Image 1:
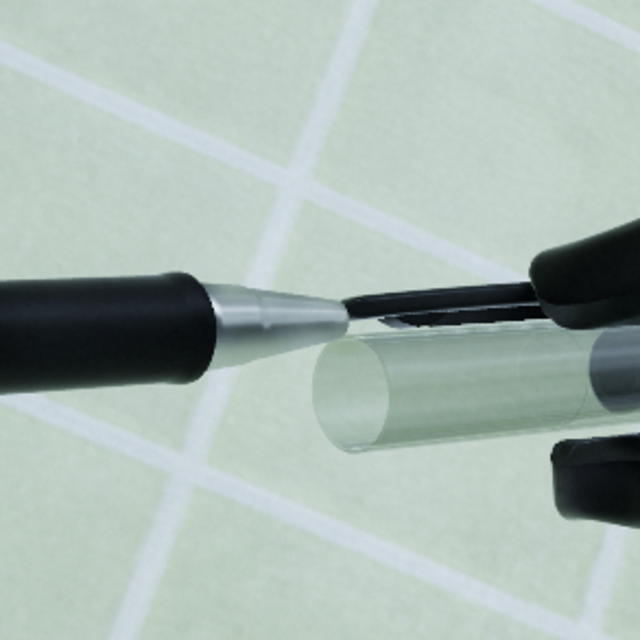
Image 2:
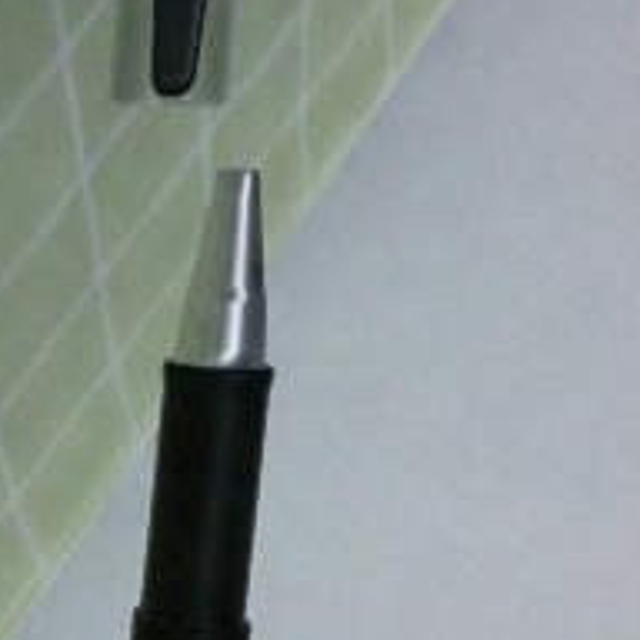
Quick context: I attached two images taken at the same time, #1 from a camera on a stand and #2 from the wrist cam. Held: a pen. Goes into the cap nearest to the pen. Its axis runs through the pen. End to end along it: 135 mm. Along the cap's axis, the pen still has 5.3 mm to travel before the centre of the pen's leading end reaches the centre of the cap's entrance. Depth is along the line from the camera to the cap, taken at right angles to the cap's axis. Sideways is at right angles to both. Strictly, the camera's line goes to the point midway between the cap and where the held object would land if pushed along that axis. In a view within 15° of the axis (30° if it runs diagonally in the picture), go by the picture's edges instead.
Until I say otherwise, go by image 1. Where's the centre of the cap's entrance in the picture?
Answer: (350, 393)
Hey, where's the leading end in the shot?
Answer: (337, 319)
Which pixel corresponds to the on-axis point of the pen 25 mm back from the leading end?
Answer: (79, 332)
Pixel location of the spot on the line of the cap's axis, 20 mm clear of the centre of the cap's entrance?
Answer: (154, 410)
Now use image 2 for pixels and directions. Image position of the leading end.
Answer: (238, 169)
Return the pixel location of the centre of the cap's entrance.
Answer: (167, 103)
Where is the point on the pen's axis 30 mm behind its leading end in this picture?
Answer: (199, 538)
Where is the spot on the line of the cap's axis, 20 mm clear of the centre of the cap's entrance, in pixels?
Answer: (145, 343)
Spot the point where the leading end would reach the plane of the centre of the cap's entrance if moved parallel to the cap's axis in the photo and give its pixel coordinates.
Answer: (245, 100)
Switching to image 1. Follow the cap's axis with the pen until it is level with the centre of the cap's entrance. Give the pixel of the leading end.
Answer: (388, 316)
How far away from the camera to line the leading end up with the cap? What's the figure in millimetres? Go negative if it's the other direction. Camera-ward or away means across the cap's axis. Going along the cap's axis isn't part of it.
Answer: 5.3
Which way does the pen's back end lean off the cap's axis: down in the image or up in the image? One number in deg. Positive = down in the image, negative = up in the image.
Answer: -1
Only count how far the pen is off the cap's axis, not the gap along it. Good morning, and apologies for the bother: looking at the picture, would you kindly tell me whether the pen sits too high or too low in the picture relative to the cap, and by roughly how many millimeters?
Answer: Too high, by 5.9 mm
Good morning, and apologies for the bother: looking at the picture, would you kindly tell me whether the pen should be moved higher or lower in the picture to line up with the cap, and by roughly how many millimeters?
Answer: Lower, by 5.9 mm
